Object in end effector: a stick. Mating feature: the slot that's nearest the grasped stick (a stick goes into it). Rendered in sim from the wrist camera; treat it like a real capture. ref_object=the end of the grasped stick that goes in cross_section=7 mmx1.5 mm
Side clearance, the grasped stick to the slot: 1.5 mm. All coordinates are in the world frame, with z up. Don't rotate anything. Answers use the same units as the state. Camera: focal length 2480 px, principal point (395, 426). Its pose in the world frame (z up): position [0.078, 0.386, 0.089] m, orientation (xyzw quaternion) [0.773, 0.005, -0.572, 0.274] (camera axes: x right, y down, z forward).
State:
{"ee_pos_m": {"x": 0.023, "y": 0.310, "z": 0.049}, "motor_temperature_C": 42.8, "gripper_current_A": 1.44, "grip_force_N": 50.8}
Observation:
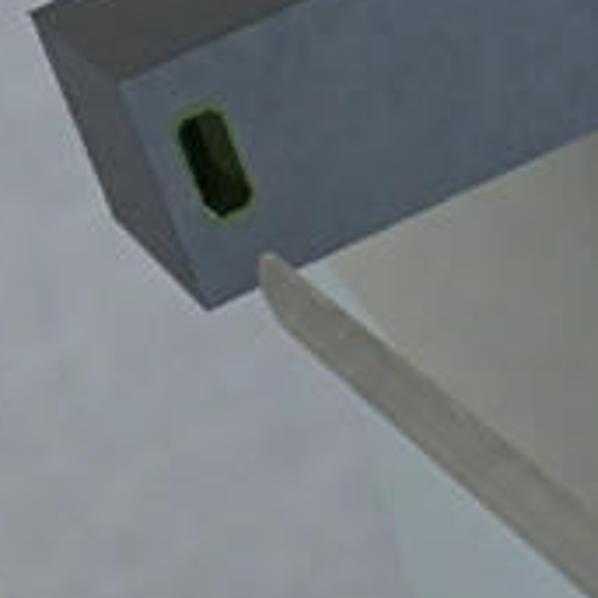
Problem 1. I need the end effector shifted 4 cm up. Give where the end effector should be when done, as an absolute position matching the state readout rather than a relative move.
{"x": 0.023, "y": 0.310, "z": 0.089}
